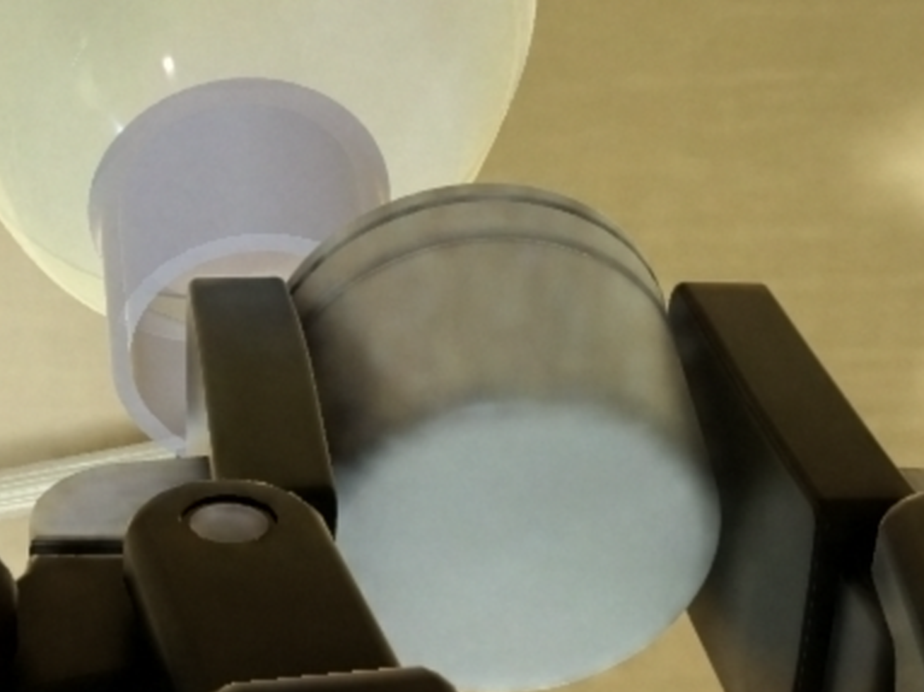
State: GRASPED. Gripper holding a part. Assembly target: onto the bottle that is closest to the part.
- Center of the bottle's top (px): [260, 358]
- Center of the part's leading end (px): [460, 343]
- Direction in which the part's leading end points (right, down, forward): [0.01, -0.58, 0.82]
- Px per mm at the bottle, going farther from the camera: 9.6
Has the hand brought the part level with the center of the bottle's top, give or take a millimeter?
No
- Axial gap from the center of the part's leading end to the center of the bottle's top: 6.5 mm
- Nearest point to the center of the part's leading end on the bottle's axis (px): [265, 407]
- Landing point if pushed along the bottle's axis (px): [449, 295]
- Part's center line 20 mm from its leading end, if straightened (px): [501, 511]
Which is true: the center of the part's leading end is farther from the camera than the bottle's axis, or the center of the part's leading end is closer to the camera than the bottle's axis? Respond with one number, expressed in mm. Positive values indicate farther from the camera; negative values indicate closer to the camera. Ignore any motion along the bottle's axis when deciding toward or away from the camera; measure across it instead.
-3.1
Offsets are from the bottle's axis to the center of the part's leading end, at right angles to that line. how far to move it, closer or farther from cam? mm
farther, 3.1 mm
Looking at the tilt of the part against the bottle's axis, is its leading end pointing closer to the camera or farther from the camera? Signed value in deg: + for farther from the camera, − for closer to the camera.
-1
